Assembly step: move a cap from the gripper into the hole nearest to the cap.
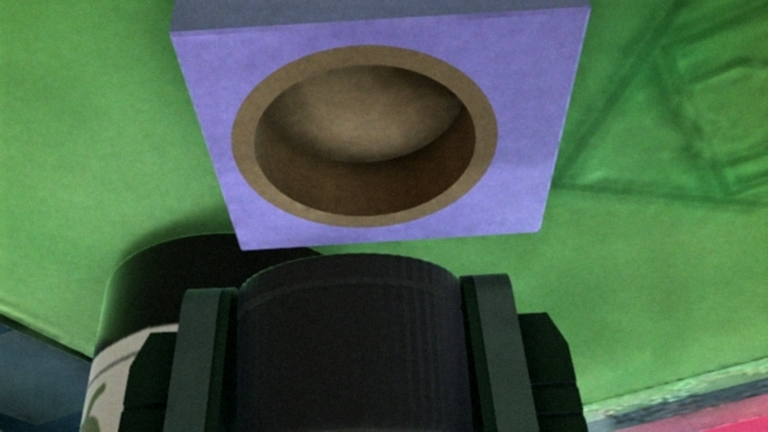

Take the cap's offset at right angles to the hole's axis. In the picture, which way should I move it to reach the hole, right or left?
right
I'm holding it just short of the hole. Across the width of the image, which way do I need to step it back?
To the right.
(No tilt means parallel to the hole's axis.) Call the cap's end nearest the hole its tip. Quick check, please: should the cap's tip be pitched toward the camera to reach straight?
No
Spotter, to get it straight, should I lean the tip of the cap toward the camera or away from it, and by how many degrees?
Away from the camera, 12°
